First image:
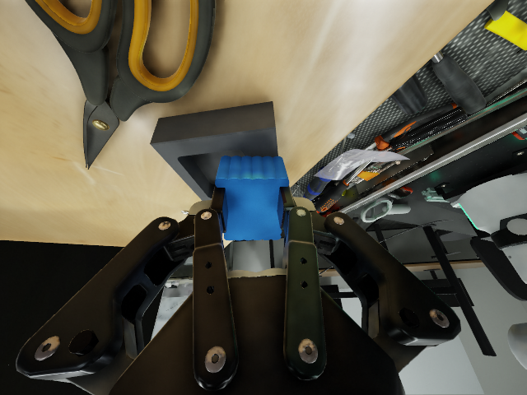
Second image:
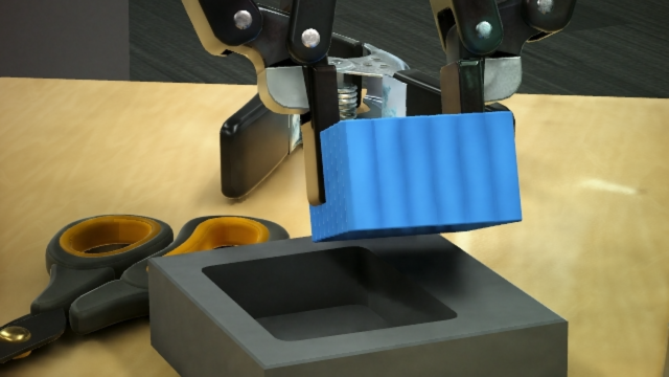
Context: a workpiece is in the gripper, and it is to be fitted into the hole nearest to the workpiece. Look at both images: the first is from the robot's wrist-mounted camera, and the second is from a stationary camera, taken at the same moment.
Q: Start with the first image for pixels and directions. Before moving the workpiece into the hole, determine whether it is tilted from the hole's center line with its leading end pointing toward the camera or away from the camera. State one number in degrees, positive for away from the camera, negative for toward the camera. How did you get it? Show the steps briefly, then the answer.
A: If it were straight, the workpiece would be seen about 59° from end-on
It's seen about 39° from end-on
Its tail end leans 59 - 39 = 20° toward the camera, so its leading end points away from the camera
Answer: 20
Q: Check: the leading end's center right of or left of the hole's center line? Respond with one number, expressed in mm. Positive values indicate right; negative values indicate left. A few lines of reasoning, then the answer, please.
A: Leading end at (252, 189), hole at (223, 179)
Gap along the axis ≈ 13.4 mm
Pushed straight in, it lands at (252, 176)
Its miss has a component of 28.9 px right
Scale that way ≈ 1.16 px/mm
Offset = 28.9 / 1.16 = 24.9 mm
Answer: 24.9
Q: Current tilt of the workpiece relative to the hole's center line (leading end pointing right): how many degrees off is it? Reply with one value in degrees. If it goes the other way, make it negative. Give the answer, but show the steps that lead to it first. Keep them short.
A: Leading end at (252, 189)
20 mm back along its center line: (253, 206)
If it were straight, that would be at (252, 211)
The difference has a component of 0.4 px left
At about 1.31 px/mm, that's 0.4 / 1.31 = 0.3 mm
Its tail end leans asin(0.3 / 20) = 1° that way, so its leading end points right
Answer: 1
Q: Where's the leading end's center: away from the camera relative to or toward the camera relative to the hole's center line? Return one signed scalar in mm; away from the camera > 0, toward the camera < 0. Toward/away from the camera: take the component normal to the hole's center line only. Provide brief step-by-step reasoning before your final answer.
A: The first image: leading end at (252, 189), hole at (223, 179)
The second image: leading end at (413, 232), hole at (325, 291)
Let g be the gap along the axis, d the offset away from the first image's camera, and s the offset to the right in the first image
s ≈ 24.9 mm
In the first image it looks 6.4 mm out along the axis: 0.83 g + 0.56 d - 0.05 s = 6.4
In the second image it looks 15.6 mm out along the axis: 0.94 g - 0.33 d + 0.04 s = 15.6
Solving: g = 13.4 mm, d = -6.2 mm
Answer: -6.2
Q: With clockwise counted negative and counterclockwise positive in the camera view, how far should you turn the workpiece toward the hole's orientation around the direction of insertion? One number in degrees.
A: +11°
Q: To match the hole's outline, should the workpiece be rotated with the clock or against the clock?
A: against
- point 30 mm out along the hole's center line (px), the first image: (220, 210)
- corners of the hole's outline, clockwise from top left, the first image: (175, 157), (242, 148), (257, 194), (210, 199)
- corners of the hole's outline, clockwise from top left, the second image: (197, 267), (363, 244), (462, 317), (283, 345)
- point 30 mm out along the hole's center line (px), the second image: (323, 185)
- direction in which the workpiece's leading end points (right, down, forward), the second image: [0.07, 1.00, -0.05]
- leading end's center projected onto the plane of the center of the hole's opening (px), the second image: (413, 279)
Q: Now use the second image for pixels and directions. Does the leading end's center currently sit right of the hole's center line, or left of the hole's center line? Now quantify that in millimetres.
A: right, 23.9 mm
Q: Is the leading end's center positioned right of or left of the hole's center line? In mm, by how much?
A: right, 23.9 mm
